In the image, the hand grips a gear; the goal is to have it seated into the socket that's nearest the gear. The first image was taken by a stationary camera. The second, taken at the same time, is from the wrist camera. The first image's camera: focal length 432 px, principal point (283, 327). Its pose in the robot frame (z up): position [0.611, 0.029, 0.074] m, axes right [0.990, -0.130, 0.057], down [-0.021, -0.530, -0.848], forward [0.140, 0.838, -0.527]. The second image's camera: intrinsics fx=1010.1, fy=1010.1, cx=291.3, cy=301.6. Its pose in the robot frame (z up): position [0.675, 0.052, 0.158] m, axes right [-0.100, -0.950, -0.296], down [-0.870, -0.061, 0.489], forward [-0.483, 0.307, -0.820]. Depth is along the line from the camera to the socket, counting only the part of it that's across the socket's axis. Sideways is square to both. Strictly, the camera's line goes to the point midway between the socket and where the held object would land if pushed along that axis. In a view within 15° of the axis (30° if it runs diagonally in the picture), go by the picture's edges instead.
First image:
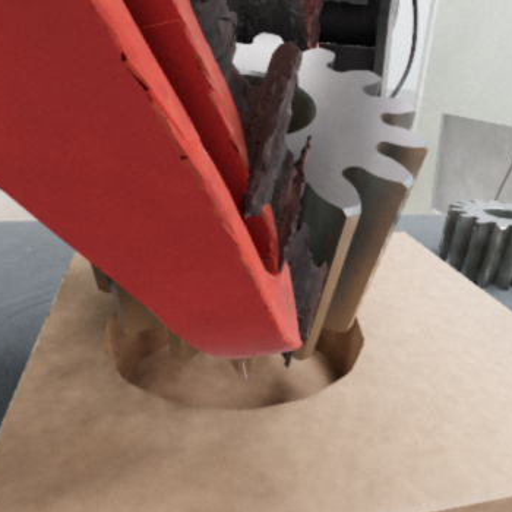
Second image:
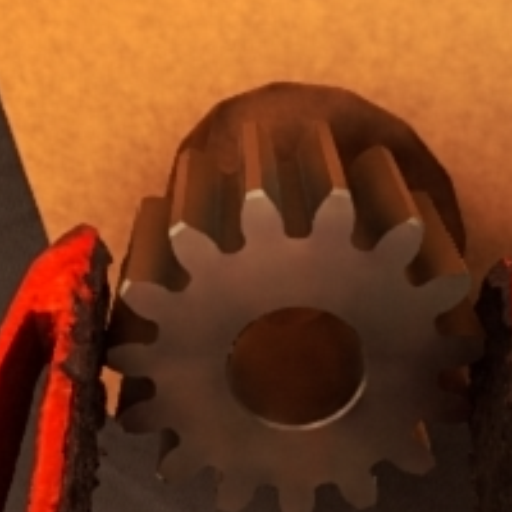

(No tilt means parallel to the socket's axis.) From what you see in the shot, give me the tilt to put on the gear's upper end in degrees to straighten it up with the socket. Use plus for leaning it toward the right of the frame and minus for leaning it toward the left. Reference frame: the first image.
-3°
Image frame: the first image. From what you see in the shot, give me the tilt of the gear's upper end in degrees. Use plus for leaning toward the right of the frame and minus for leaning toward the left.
3°
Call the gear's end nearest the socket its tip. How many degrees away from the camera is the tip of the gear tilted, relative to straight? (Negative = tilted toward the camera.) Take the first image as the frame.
21°
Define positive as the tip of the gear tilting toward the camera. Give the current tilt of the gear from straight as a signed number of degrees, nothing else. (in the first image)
-21
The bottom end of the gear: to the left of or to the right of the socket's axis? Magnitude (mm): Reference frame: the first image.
0.0 mm
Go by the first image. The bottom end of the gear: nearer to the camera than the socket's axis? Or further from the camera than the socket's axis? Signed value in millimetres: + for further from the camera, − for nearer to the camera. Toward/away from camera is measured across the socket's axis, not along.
-0.3
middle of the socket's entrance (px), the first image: (237, 323)
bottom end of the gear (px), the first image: (237, 259)
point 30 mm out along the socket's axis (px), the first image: (237, 140)
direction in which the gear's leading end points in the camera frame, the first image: [-0.14, 0.60, 0.79]
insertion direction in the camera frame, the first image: [-0.06, 0.85, 0.53]
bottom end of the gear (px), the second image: (285, 273)
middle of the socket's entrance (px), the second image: (309, 233)
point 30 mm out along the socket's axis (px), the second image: (237, 343)
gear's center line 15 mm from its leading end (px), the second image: (292, 326)
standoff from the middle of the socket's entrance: 12.2 mm
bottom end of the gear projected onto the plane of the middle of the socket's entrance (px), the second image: (311, 233)
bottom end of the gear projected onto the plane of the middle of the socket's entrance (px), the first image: (237, 324)
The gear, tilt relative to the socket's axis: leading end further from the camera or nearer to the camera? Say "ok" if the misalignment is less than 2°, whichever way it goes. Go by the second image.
further
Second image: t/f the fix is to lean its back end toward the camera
false
